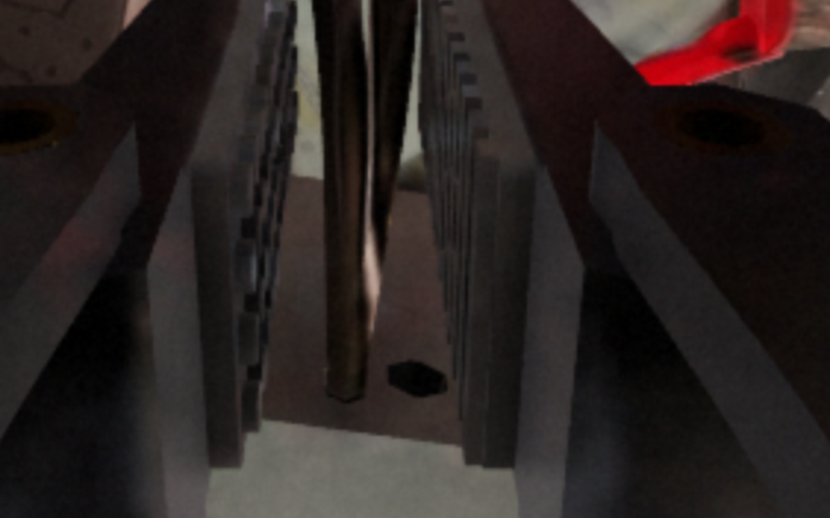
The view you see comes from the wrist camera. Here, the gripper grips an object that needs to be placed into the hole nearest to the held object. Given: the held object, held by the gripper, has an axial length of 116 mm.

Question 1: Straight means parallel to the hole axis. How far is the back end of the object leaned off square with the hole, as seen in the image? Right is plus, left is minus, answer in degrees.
-6.9°

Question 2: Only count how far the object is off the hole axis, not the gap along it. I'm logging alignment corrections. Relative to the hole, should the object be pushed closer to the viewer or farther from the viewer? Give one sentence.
It should be pushed farther from the viewer.

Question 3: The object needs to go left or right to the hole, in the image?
Right

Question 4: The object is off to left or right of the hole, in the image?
Left

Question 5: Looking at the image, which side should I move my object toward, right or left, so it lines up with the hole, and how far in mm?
Right, 8 mm
